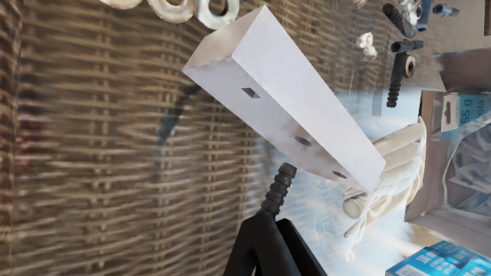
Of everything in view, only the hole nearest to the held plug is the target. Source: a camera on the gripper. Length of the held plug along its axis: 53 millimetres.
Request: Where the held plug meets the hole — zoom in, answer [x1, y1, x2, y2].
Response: [240, 110, 350, 220]
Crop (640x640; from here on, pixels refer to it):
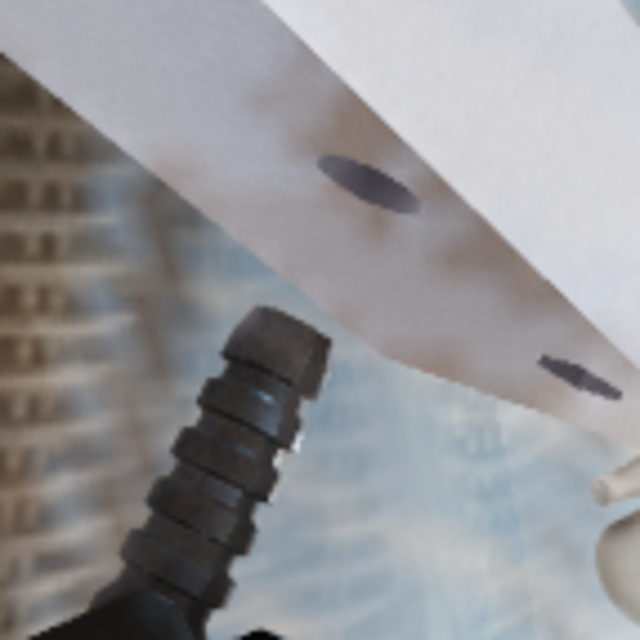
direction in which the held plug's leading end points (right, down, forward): [0.46, -0.86, 0.21]
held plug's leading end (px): (294, 321)
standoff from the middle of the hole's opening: 14.2 mm

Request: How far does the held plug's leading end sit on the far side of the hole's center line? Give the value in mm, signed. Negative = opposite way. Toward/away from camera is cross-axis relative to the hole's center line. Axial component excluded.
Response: -2.1
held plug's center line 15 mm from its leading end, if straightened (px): (209, 480)
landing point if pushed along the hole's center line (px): (371, 178)

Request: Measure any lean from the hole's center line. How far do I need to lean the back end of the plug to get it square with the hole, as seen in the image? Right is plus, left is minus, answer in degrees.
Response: -3°

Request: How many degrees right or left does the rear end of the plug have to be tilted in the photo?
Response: 3° left.
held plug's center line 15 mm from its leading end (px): (217, 484)
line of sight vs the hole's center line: 74°
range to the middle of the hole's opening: 12.0 cm

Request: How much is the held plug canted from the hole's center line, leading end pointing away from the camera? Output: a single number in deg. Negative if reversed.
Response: +1
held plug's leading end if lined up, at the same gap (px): (293, 325)
